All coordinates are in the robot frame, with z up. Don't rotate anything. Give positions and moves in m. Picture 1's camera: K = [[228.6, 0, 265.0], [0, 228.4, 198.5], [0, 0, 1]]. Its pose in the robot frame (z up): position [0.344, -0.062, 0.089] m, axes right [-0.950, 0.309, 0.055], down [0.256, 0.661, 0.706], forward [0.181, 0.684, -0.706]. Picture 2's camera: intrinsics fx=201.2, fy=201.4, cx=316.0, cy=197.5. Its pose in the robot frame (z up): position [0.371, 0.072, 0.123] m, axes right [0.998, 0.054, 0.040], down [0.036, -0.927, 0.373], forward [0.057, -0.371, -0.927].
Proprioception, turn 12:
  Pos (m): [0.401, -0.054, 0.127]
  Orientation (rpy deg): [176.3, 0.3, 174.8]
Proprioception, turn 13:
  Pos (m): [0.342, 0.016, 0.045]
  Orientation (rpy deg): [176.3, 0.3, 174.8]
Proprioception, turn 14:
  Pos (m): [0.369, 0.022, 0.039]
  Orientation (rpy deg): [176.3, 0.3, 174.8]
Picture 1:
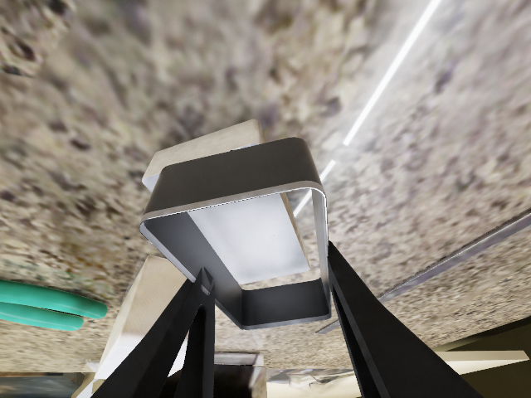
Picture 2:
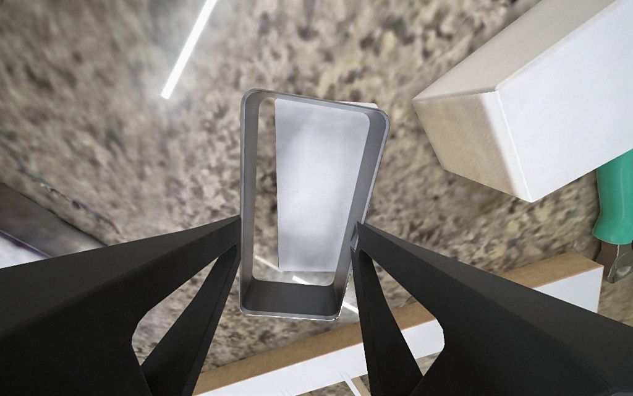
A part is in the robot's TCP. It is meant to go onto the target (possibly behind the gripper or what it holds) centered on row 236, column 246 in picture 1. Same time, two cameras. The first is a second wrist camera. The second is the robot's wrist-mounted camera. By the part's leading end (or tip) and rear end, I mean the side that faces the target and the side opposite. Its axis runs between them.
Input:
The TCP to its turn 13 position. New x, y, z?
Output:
[0.342, 0.016, 0.045]
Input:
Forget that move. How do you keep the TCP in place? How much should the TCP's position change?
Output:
[0.000, 0.000, 0.000]
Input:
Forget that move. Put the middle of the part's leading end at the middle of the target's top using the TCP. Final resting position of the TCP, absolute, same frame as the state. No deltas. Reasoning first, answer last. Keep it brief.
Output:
Now at [0.369, 0.022, 0.039]
Move by [0.010, 0.003, -0.007]
x: 0.369 + 0.010 = 0.379
y: 0.022 + 0.003 = 0.025
z: 0.039 - 0.007 = 0.032
Answer: [0.379, 0.025, 0.032]
